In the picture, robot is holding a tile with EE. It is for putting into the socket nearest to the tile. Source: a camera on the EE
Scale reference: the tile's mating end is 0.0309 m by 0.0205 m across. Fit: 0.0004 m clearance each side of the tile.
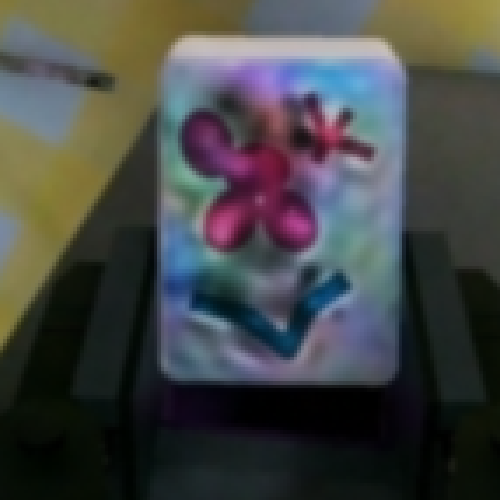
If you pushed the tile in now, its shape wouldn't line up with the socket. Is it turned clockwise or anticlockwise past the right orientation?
It's turned anticlockwise past it.
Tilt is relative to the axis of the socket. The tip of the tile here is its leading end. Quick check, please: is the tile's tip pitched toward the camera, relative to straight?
Yes
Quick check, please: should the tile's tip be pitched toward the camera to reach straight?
No
